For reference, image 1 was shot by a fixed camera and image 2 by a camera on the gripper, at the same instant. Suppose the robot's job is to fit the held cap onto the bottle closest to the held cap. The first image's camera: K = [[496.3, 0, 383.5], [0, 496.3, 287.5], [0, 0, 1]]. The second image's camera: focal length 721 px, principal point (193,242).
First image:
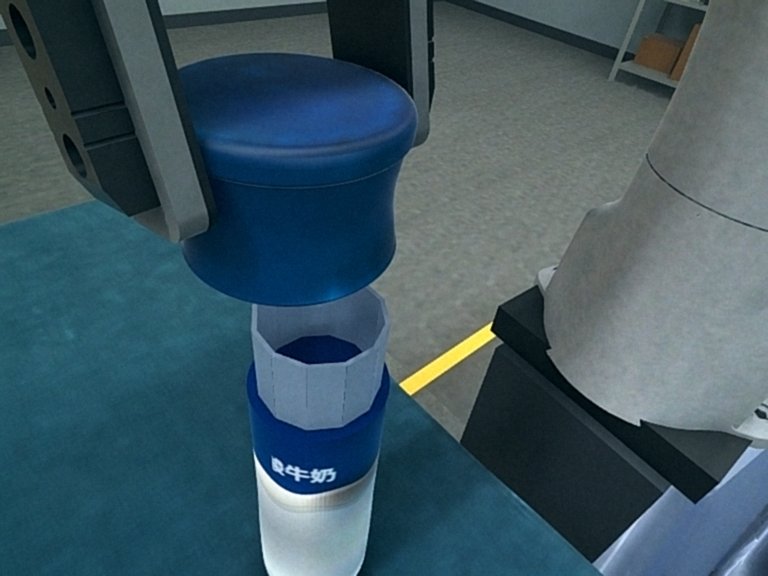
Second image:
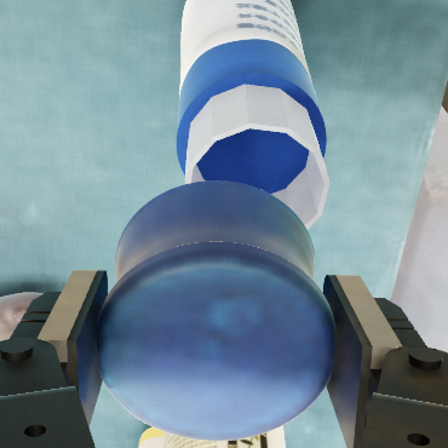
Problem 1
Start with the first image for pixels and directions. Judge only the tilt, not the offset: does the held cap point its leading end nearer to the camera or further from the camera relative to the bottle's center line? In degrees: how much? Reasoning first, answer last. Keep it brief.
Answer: If it were straight, the held cap would be seen about 54° from end-on
It's seen about 54° from end-on
Its back end leans 54 - 54 = 0°
=> 0°
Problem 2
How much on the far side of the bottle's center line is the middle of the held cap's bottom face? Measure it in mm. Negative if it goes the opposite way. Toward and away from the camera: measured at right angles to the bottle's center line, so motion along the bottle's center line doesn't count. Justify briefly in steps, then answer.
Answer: The first image: leading end at (292,236), bottle at (321,314)
The second image: leading end at (214,268), bottle at (256,191)
Let g be the gap along the axis, d the offset away from the first image's camera, and s the offset to the right in the first image
s ≈ -7.2 mm
In the first image it looks 17.5 mm out along the axis: 0.7 g + 0.71 d + 0.03 s = 17.5
In the second image it looks 16.8 mm out along the axis: 0.48 g - 0.58 d + 0.66 s = 16.8
Solving: g = 34.2 mm, d = -8.8 mm
=> -8.8
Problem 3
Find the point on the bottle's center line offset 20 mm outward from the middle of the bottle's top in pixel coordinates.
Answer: (322,260)
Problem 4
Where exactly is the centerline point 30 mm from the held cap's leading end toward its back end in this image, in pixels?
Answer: (288,104)
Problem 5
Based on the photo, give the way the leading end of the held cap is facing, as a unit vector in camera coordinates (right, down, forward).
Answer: [-0.10, 0.75, 0.66]
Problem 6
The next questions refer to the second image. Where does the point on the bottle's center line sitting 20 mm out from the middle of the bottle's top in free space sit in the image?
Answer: (260,229)
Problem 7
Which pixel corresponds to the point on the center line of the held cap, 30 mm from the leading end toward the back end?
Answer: (215,352)
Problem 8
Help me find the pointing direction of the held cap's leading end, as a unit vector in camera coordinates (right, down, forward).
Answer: [0.02, -0.53, 0.85]
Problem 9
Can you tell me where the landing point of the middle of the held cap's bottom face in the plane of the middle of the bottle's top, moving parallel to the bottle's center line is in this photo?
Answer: (214,197)
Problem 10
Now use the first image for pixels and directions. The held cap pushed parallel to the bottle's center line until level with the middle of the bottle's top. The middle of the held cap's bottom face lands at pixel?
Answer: (295,338)
